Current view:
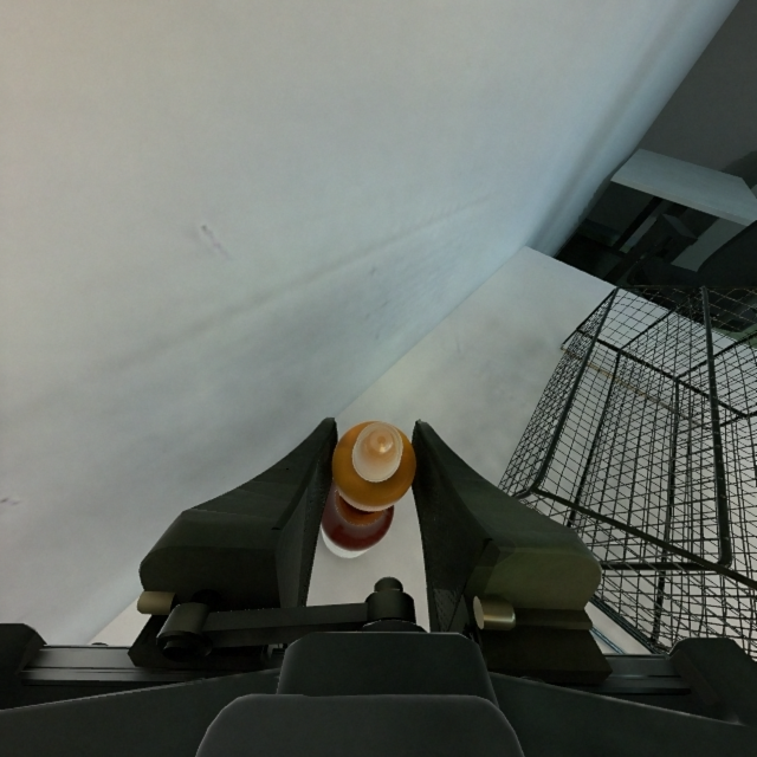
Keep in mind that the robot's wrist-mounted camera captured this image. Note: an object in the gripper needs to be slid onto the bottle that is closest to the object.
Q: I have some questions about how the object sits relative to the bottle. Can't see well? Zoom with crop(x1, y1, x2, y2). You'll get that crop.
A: crop(280, 340, 480, 540)
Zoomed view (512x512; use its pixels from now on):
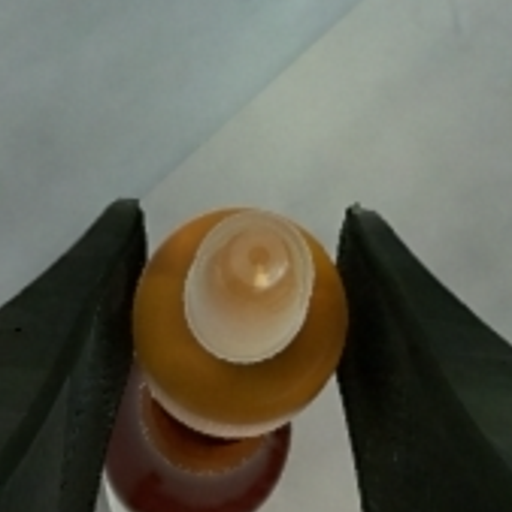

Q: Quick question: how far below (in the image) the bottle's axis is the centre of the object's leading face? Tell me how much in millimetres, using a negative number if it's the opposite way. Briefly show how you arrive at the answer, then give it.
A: Bottom at (235, 326), bottle at (216, 379)
Gap along the axis ≈ 32.5 mm
Pushed straight on, it lands at (216, 378)
Its miss has a component of 0.5 px up in the image
Scale that way ≈ 5.19 px/mm
Offset = 0.5 / 5.19 = 0.1 mm
=> -0.1

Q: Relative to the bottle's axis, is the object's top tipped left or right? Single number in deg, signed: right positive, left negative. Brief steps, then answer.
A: Bottom at (235, 326)
30 mm back along its center line: (245, 282)
If it were straight, that would be at (263, 250)
The difference has a component of 18.0 px left
At about 7.87 px/mm, that's 18.0 / 7.87 = 2.3 mm
Its top leans asin(2.3 / 30) = 4° that way, so its bottom points right
=> -4

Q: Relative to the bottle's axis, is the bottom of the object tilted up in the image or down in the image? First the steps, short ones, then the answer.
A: Bottom at (235, 326)
30 mm back along its center line: (245, 282)
If it were straight, that would be at (263, 250)
The difference has a component of 31.6 px down in the image
At about 7.5 px/mm, that's 31.6 / 7.5 = 4.2 mm
Its top leans asin(4.2 / 30) = 8° that way, so its bottom points up in the image
=> up

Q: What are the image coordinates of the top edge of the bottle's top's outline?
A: (218, 318)

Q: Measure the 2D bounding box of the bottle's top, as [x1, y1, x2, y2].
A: [155, 319, 276, 446]

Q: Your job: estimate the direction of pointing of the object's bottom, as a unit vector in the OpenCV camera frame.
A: [-0.06, 0.48, 0.87]

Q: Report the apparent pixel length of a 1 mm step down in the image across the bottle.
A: 5.2

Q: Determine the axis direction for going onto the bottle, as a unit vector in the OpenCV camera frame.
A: [-0.14, 0.59, 0.79]

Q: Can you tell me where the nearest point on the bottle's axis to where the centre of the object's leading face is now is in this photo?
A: (235, 327)
